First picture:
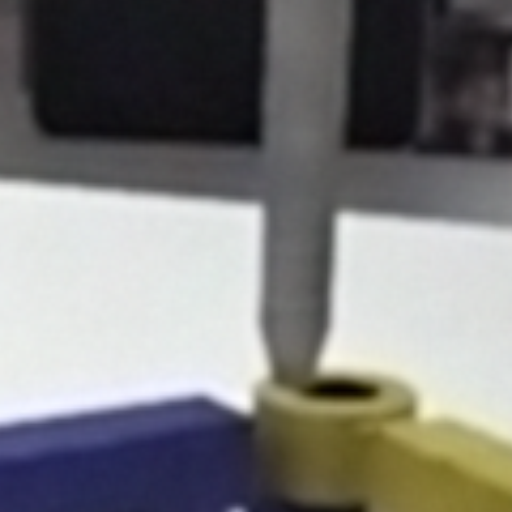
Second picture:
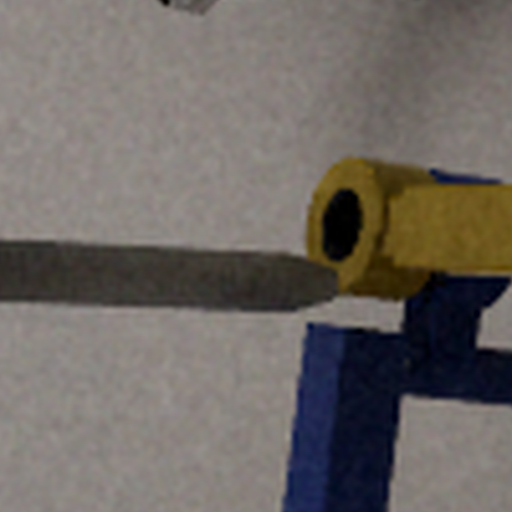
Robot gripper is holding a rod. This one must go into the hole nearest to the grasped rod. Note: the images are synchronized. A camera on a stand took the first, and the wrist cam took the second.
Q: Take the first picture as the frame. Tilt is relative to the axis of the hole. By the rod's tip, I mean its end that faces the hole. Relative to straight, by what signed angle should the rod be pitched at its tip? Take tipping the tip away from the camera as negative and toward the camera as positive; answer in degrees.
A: +6°
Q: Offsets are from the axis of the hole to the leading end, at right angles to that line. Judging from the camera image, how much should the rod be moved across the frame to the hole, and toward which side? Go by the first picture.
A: 3.6 mm toward the right
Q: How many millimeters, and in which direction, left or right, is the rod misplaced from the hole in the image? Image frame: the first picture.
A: 3.6 mm, left
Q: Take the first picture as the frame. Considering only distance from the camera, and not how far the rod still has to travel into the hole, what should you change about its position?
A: Move it farther from the camera
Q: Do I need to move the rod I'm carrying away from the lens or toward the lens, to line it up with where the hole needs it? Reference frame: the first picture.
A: I need to move it away from the lens.
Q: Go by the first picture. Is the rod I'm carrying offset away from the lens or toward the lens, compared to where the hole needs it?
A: It's offset toward the lens.
